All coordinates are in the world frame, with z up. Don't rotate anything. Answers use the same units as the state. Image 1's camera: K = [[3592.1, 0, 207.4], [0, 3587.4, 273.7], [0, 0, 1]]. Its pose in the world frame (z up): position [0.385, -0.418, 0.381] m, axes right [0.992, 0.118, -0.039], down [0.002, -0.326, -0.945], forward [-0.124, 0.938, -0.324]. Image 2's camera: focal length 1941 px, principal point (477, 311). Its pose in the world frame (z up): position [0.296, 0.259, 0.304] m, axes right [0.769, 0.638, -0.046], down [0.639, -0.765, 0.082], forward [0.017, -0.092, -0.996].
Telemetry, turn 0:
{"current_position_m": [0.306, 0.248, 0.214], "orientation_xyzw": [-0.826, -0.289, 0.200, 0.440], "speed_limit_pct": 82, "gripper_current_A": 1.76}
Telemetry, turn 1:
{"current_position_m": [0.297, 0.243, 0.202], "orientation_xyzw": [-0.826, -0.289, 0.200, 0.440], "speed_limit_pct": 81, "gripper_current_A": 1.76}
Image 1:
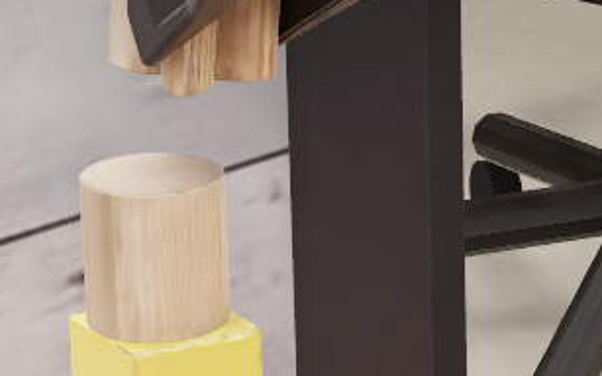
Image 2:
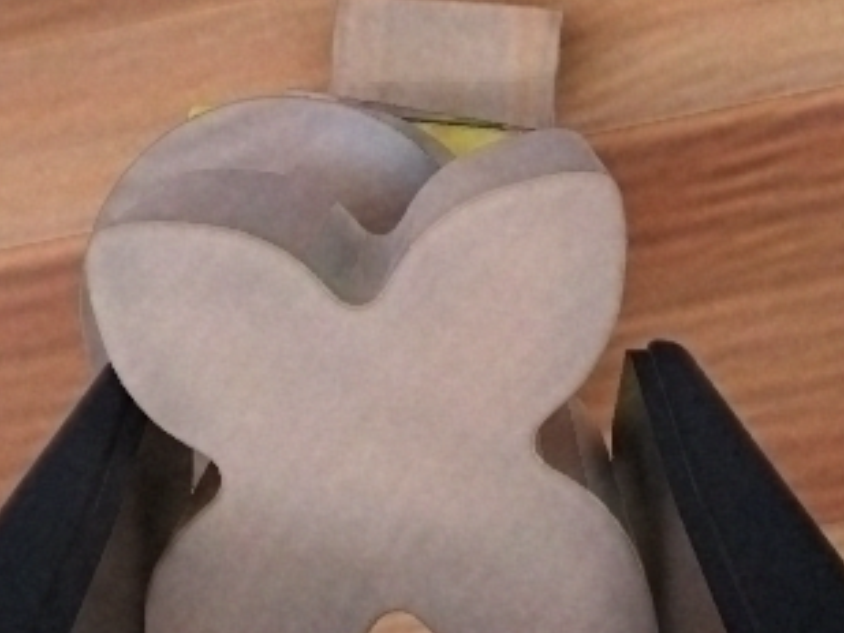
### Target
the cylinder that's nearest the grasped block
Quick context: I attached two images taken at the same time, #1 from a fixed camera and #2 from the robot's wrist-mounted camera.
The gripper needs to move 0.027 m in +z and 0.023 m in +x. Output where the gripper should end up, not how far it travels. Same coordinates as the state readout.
[0.320, 0.243, 0.229]
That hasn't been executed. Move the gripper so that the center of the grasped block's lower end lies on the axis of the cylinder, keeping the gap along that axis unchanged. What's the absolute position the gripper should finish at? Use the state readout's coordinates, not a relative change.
[0.289, 0.238, 0.202]
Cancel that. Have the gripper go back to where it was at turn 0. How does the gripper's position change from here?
[0.009, 0.005, 0.012]
